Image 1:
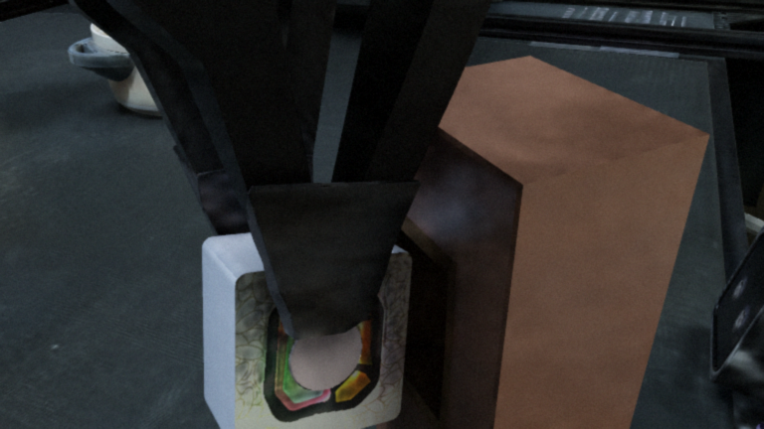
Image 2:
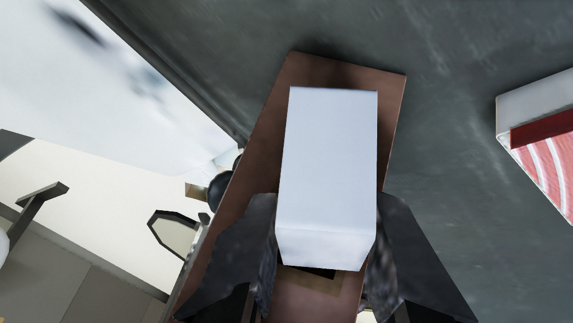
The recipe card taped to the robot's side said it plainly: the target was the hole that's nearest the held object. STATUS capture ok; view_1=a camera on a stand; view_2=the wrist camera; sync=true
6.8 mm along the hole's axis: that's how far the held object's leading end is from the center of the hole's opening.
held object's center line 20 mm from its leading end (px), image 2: (326, 181)
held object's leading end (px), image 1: (381, 317)
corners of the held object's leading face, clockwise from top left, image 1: (362, 221), (413, 251), (400, 417), (354, 371)

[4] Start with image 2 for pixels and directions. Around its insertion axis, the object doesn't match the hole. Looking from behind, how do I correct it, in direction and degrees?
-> Clockwise by 11°
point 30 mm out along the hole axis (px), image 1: (289, 364)
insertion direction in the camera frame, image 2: [-0.02, 0.57, 0.82]

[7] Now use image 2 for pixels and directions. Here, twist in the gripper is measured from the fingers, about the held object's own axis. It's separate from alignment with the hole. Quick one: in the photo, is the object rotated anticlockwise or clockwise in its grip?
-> It's rotated clockwise in its grip.

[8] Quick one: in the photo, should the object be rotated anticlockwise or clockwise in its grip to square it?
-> It should be rotated anticlockwise in its grip.
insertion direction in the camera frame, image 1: [0.89, -0.24, 0.39]
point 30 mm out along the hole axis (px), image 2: (320, 157)

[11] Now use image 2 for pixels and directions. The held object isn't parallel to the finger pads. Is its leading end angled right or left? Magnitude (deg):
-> 1 deg right
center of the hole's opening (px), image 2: (312, 210)

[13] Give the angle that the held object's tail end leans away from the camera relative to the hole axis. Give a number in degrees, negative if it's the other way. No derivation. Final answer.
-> -10

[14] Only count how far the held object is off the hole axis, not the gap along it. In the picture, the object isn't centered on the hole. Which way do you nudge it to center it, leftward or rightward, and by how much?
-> Leftward, 3.6 mm

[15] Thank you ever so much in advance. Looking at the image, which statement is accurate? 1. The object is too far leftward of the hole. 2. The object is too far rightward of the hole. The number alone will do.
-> 2

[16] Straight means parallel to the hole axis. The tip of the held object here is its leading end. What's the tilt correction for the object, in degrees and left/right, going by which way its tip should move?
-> 2° left

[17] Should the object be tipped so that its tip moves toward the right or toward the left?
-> Its tip should move toward the left.
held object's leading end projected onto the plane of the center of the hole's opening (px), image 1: (407, 308)
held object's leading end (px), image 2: (324, 206)
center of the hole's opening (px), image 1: (415, 321)
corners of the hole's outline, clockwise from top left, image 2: (294, 152), (362, 170), (334, 280), (256, 256)
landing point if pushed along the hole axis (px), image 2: (322, 216)
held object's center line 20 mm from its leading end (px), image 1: (298, 332)

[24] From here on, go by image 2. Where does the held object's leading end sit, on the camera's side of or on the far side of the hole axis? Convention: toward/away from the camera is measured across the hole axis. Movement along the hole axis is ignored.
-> camera's side
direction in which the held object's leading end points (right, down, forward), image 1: [0.87, -0.09, 0.49]

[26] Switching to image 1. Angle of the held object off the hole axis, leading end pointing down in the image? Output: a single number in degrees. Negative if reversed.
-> 7

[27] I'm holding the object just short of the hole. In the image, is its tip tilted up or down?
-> Down
